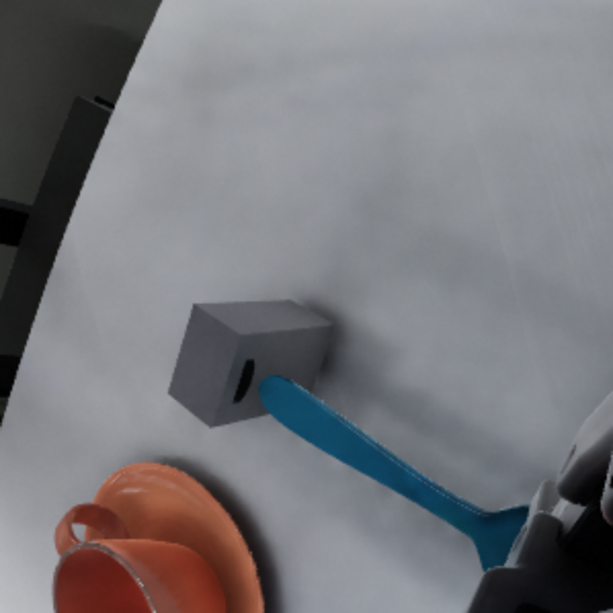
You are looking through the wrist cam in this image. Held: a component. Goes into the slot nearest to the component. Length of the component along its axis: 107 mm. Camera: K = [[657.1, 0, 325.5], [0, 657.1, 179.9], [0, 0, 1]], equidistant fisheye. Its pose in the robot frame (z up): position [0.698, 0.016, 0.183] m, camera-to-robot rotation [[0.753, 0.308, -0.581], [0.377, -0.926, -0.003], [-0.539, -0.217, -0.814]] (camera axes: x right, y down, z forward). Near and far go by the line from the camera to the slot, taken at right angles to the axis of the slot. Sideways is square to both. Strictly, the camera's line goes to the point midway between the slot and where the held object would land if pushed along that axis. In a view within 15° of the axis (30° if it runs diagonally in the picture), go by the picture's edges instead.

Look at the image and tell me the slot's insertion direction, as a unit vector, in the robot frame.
[-1.00, 0.00, 0.00]
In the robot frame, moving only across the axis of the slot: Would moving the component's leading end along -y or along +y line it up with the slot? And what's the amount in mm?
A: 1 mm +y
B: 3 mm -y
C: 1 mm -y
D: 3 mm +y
C
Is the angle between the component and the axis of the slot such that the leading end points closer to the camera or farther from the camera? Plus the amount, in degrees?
closer, 1°
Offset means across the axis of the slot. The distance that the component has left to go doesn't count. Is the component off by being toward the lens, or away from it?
Away from the lens, 2 mm.
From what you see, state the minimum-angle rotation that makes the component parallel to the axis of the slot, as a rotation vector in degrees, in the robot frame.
[0, -1, 0]
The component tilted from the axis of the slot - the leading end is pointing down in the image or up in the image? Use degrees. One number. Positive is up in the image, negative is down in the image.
0
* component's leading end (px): (262, 384)
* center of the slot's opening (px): (245, 381)
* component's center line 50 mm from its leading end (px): (407, 475)
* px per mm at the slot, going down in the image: 3.5
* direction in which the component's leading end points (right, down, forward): [-0.76, -0.31, 0.56]
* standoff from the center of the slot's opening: 4 mm
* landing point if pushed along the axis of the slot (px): (253, 378)
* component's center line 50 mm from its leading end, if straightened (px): (405, 476)
